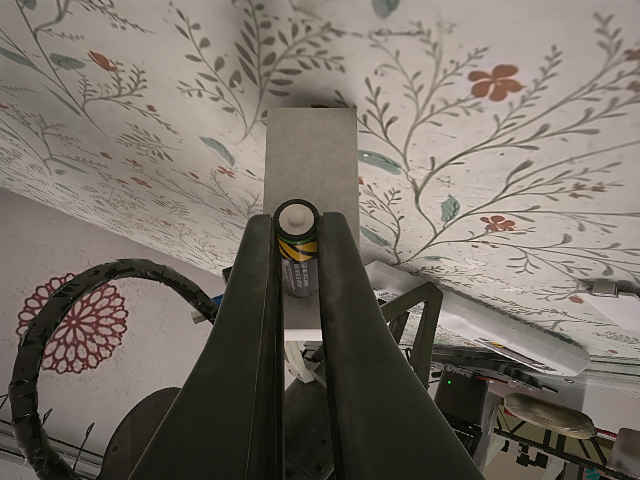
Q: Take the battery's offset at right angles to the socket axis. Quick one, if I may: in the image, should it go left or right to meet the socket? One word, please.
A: left
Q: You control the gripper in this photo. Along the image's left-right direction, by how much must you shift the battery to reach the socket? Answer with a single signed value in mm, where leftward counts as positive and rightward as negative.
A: +1.3 mm
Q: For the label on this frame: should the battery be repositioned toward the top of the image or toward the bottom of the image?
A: Top
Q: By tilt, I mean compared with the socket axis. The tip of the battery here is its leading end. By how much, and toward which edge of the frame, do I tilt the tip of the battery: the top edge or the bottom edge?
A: 5.8° toward the top edge
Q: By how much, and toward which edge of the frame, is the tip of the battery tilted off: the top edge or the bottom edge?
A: 5.8° toward the bottom edge
